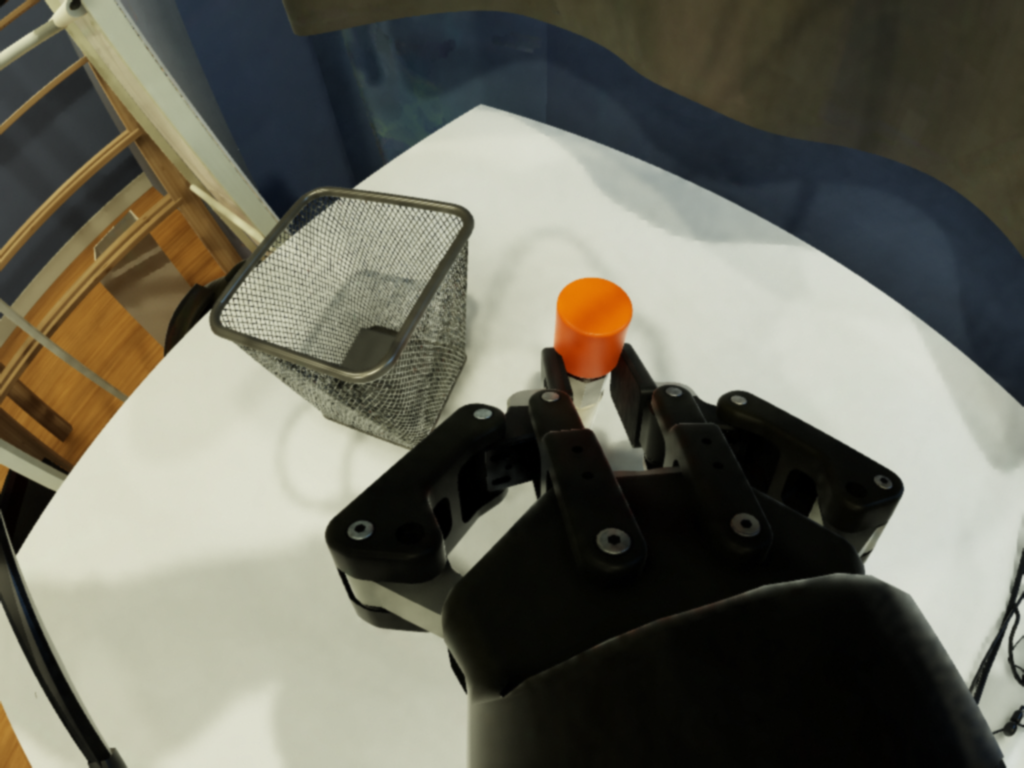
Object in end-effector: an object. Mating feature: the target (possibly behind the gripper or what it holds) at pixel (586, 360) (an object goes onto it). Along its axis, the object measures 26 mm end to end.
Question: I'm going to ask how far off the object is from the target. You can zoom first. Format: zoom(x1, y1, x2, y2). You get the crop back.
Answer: zoom(520, 290, 650, 420)
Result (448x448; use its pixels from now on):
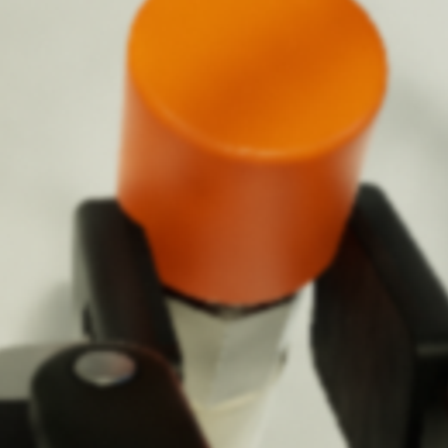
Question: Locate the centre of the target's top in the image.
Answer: (228, 241)
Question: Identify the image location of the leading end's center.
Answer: (230, 208)
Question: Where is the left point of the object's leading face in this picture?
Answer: (117, 186)
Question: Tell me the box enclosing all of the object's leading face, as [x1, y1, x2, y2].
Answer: [115, 116, 344, 309]
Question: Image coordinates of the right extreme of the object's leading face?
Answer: (344, 231)
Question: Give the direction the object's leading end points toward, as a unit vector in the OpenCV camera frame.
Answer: [0.03, 0.49, 0.87]
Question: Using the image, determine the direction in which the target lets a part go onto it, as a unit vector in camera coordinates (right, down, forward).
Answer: [0.03, 0.48, 0.88]
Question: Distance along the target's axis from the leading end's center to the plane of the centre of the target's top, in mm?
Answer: 3.7 mm
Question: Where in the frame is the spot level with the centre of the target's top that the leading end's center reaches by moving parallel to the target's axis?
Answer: (227, 227)
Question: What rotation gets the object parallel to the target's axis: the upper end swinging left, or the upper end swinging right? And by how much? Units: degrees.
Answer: right, 0.3°
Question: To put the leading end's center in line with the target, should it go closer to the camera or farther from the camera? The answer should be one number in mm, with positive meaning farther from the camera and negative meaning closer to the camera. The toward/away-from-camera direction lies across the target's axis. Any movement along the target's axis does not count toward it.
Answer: -1.7
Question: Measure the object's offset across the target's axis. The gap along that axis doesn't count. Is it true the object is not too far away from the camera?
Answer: No
